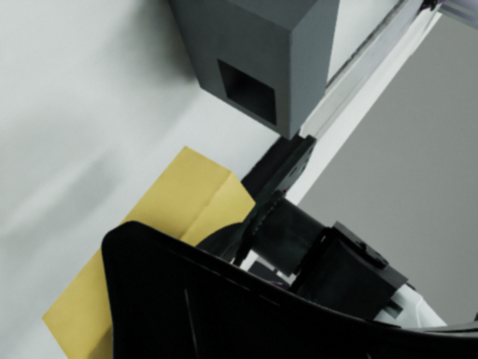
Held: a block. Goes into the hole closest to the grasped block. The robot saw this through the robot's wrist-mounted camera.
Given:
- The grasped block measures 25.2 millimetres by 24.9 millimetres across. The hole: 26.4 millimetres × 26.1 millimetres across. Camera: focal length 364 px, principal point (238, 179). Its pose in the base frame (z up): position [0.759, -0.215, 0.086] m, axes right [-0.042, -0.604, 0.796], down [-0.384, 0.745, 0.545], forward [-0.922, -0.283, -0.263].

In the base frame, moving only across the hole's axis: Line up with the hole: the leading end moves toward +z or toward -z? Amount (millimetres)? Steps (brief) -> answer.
Move to the right ≈ -11.5 mm, along [-0.35, -0.02, 0.93]
Move further from the camera ≈ -0.3 mm, along [-0.93, -0.06, -0.36]
z: -11.5 × 0.93 + -0.3 × -0.36 = -10.6 mm
Answer: -z, 10.6 mm
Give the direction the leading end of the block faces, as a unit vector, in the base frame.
[0.08, -1.00, 0.00]
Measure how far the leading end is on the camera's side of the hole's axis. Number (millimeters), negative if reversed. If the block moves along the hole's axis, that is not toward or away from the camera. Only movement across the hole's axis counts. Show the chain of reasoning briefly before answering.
Leading end at (221, 174), hole at (248, 94)
Gap along the axis ≈ 31.8 mm
Pushed straight in, it lands at (270, 113)
Its miss has a component of 0.3 px further from the camera
Scale that way ≈ 1.05 px/mm
Offset = 0.3 / 1.05 = 0.3 mm
Answer: -0.3
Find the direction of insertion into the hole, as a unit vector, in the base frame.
[0.07, -1.00, 0.00]
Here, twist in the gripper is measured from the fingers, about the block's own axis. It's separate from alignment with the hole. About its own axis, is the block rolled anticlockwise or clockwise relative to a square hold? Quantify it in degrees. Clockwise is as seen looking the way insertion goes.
Anticlockwise, 12°
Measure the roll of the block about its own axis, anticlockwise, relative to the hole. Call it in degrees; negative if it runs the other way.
+17
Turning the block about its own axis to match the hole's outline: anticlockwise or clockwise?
Clockwise
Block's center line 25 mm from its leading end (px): (179, 227)
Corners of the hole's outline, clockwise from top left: (216, 57), (274, 89), (276, 126), (227, 97)
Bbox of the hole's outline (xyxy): [216, 57, 276, 126]
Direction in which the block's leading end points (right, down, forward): [0.60, -0.77, 0.21]
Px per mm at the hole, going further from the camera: 1.1
